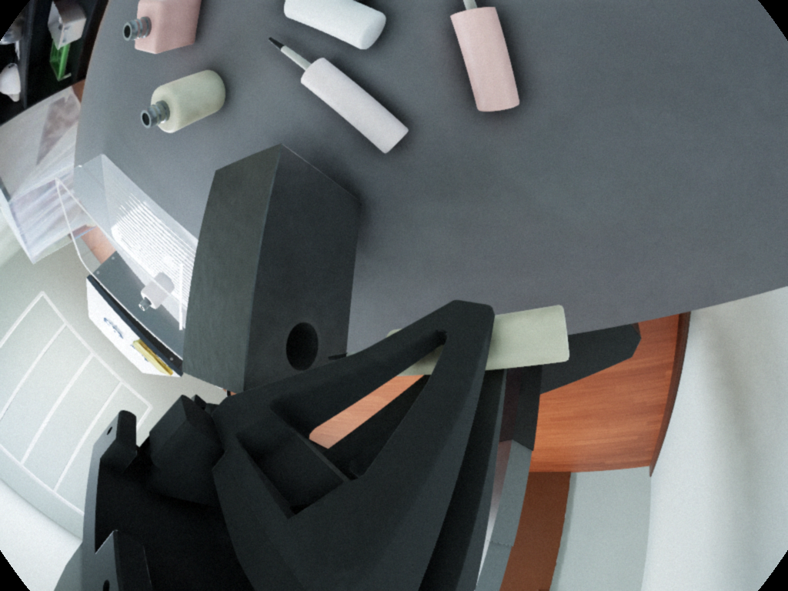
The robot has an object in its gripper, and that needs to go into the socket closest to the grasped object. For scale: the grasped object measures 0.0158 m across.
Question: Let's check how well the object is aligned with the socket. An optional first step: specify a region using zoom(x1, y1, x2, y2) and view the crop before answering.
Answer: zoom(230, 220, 500, 490)
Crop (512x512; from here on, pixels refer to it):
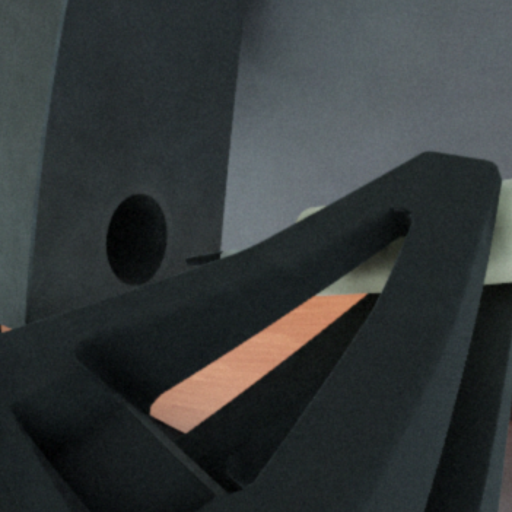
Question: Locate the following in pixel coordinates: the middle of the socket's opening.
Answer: (138, 239)
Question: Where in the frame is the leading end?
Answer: (188, 261)
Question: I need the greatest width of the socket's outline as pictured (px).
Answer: 93 px
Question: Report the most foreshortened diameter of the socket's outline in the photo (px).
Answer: 60 px
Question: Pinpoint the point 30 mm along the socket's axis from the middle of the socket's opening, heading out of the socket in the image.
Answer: (250, 254)
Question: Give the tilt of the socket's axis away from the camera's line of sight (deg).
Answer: 49°
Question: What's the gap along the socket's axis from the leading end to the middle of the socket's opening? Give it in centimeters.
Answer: 1.7 cm
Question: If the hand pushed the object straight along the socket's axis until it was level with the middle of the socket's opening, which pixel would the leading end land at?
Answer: (126, 251)
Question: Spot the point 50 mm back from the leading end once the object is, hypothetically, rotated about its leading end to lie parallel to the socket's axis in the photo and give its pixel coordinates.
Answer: (425, 290)
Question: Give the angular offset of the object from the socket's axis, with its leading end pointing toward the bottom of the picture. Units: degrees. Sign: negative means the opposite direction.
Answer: +9
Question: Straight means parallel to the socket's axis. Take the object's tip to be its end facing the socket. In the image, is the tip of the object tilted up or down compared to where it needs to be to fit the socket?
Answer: down
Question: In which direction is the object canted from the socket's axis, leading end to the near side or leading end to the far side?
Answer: Far side
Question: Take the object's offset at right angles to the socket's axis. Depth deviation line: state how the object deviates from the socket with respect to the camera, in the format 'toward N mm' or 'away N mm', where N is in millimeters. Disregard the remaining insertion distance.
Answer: toward 4 mm
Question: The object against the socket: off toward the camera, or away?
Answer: toward the camera
